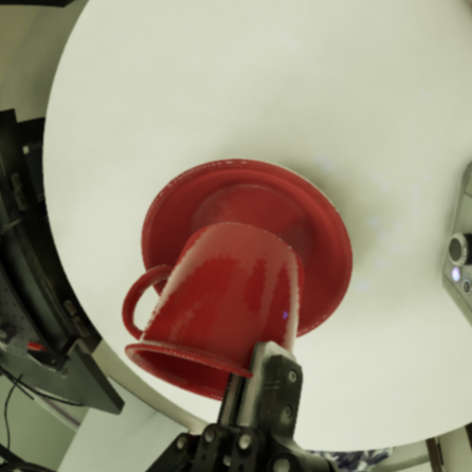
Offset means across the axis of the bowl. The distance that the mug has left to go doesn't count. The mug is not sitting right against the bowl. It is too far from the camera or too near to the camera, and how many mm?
Too near to the camera, by 16.4 mm.
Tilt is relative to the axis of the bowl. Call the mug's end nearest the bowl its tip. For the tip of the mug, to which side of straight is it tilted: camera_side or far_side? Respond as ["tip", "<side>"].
["tip", "camera_side"]
